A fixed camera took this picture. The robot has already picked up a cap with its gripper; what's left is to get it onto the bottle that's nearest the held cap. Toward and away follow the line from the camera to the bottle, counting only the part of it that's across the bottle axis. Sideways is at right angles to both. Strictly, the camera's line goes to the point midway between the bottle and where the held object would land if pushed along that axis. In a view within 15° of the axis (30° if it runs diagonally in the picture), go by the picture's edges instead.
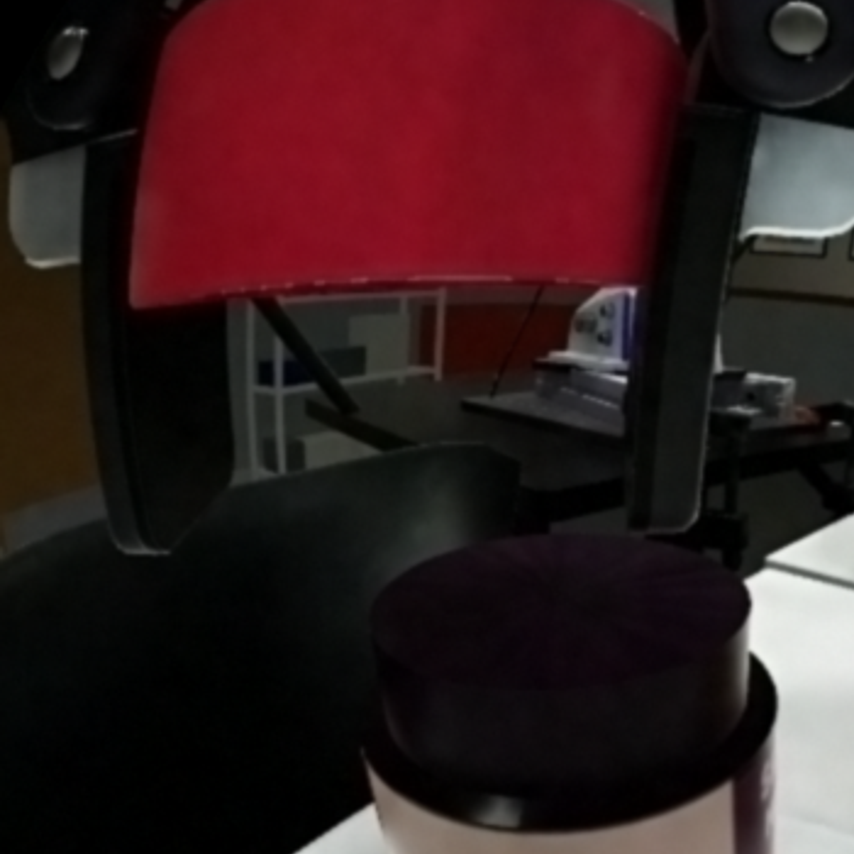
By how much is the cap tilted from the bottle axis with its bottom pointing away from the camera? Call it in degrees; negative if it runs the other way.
0

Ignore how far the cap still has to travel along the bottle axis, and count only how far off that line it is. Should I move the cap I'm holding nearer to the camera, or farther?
I should move it farther.

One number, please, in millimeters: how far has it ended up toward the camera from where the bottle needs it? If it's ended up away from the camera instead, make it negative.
+1.9 mm

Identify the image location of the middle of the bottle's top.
[559, 592]

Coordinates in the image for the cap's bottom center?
[391, 285]

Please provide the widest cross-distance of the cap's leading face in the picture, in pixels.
522 px

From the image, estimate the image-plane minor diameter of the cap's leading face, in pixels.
24 px

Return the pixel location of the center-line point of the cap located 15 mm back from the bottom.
[412, 122]

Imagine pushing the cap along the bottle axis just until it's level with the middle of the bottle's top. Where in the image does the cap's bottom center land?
[401, 615]
